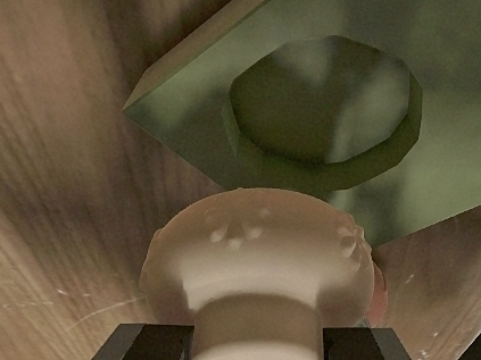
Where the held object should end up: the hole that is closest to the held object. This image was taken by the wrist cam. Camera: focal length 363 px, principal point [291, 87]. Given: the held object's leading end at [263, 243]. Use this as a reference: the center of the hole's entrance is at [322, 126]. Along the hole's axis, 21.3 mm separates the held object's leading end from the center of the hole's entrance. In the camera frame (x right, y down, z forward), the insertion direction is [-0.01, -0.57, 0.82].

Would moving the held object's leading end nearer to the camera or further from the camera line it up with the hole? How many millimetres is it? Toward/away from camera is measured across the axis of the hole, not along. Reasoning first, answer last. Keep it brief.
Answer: Leading end at [263, 243], hole at [322, 126]
Gap along the axis ≈ 21.3 mm
Pushed straight in, it lands at [266, 177]
Its miss has a component of 50.4 px further from the camera
Scale that way ≈ 2.52 px/mm
Offset = 50.4 / 2.52 = 20.0 mm
So: 20.0 mm nearer
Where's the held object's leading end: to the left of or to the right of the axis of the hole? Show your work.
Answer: Leading end at [263, 243], hole at [322, 126]
Gap along the axis ≈ 21.3 mm
Pushed straight in, it lands at [266, 177]
Its miss has a component of 56.7 px to the left
Scale that way ≈ 3.52 px/mm
Offset = 56.7 / 3.52 = 16.1 mm
So: left
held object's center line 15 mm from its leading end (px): [260, 307]
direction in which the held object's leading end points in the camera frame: [-0.02, -0.58, 0.82]
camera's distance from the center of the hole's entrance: 9.8 cm
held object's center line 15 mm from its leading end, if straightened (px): [259, 306]
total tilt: 1°
